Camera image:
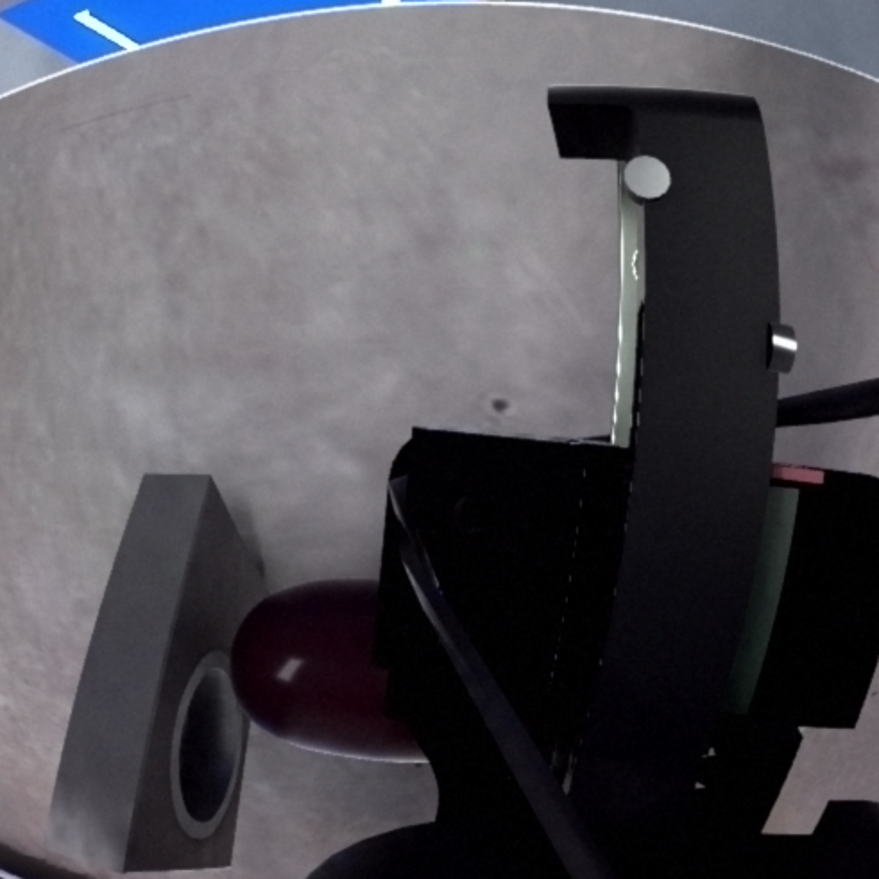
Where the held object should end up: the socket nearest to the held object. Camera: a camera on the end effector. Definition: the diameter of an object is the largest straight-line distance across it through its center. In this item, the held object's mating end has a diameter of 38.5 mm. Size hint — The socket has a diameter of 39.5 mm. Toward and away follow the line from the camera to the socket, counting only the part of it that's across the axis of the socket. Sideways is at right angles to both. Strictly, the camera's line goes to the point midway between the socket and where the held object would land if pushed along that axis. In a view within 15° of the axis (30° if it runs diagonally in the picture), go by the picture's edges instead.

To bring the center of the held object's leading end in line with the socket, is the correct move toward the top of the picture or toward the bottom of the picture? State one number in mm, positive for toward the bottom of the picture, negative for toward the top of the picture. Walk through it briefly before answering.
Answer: Leading end at [234, 653], socket at [212, 745]
Gap along the axis ≈ 4.1 mm
Pushed straight in, it lands at [219, 651]
Its miss has a component of 94.4 px toward the top of the picture
Scale that way ≈ 3.99 px/mm
Offset = 94.4 / 3.99 = 23.7 mm
Final answer: 23.7
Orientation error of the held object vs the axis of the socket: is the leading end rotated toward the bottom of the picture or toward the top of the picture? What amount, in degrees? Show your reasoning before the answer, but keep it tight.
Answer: Leading end at [234, 653]
30 mm back along its center line: [356, 671]
If it were straight, that would be at [357, 661]
The difference has a component of 9.6 px toward the bottom of the picture
At about 4.18 px/mm, that's 9.6 / 4.18 = 2.3 mm
Its back end leans asin(2.3 / 30) = 4° that way, so its leading end points toward the top of the picture
Final answer: 4° up
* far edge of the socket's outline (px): [237, 743]
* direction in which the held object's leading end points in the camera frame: [-0.99, -0.08, 0.14]
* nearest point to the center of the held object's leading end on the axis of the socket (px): [227, 748]
